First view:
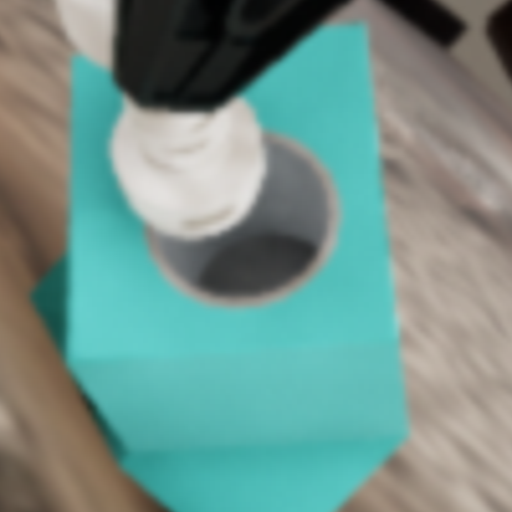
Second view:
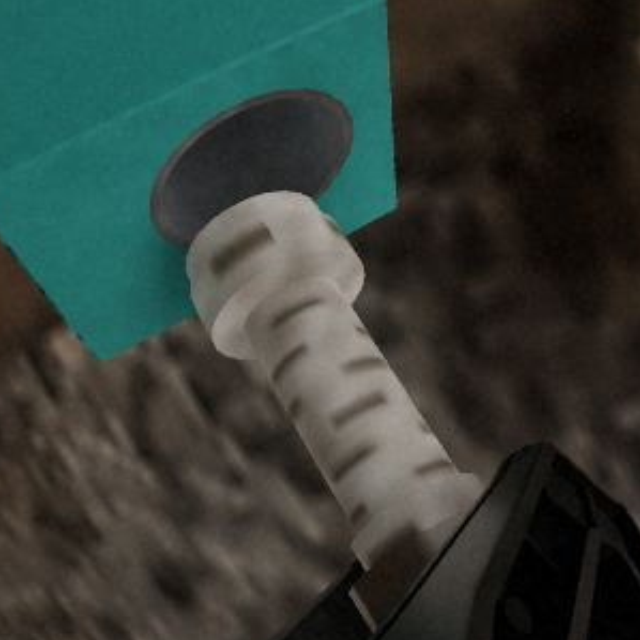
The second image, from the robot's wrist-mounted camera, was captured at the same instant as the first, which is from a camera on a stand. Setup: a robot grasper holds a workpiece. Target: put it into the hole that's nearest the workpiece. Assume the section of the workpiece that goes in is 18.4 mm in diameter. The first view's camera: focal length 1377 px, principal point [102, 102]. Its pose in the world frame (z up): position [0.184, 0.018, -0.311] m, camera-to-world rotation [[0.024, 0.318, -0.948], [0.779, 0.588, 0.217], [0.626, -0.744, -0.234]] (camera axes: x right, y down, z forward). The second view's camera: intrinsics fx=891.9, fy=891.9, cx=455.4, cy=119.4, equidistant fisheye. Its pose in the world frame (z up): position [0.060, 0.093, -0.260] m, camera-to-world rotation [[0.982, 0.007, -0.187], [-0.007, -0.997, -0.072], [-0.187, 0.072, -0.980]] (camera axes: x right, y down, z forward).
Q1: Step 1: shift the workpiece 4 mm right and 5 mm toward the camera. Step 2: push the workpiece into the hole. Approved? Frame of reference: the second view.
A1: Not yet. Swing the workpiece's tail end 3° away from the camera, pivoting on its leading end. Then make that move, and guide it straight in.
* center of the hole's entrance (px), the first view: [240, 215]
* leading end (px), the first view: [194, 180]
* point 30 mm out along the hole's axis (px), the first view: [205, 102]
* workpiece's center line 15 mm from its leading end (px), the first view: [180, 122]
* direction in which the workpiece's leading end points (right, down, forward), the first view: [0.17, 0.52, 0.84]
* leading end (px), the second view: [252, 240]
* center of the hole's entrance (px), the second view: [254, 175]
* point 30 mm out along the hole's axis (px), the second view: [392, 391]
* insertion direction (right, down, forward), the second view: [-0.55, -0.68, 0.49]
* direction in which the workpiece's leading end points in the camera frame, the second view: [-0.53, -0.66, 0.54]
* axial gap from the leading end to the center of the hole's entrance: 4 mm
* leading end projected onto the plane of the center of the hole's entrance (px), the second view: [235, 212]
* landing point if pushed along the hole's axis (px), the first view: [200, 195]
